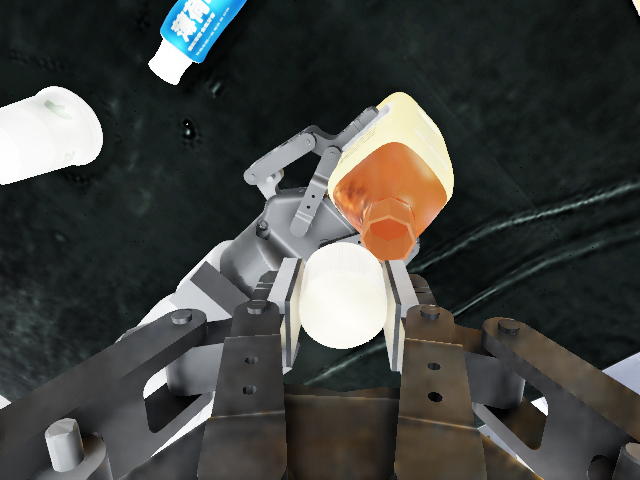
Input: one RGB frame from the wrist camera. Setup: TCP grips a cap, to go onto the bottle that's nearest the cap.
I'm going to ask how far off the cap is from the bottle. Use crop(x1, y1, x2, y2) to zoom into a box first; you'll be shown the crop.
crop(250, 150, 490, 390)
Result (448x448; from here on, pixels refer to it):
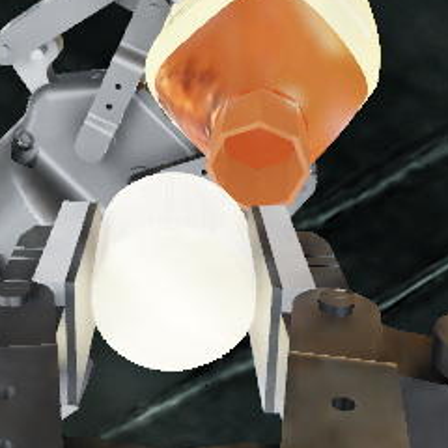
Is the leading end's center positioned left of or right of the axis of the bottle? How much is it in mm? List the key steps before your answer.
Leading end at (175,240), bottle at (257,169)
Gap along the axis ≈ 31.1 mm
Pushed straight on, it lands at (190,172)
Its miss has a component of 65.3 px left
Scale that way ≈ 4.24 px/mm
Offset = 65.3 / 4.24 = 15.4 mm
Answer: 15.4 mm left
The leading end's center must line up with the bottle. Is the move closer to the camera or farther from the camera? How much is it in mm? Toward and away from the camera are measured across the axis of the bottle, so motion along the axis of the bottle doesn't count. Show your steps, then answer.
Leading end at (175,240), bottle at (257,169)
Gap along the axis ≈ 31.1 mm
Pushed straight on, it lands at (190,172)
Its miss has a component of 12.7 px farther from the camera
Scale that way ≈ 3.75 px/mm
Offset = 12.7 / 3.75 = 3.4 mm
Answer: 3.4 mm closer
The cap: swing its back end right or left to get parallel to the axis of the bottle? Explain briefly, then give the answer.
Leading end at (175,240)
20 mm back along its center line: (174,288)
If it were straight, that would be at (161,297)
The difference has a component of 11.2 px right
At about 5.47 px/mm, that's 11.2 / 5.47 = 2.0 mm
Its back end leans asin(2.0 / 20) = 6° that way, so its leading end points left
Answer: left
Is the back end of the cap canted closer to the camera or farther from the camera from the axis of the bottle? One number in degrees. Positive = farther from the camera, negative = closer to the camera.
-6
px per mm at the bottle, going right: 4.3
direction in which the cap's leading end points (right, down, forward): [0.06, -0.36, 0.93]
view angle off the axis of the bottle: 27°
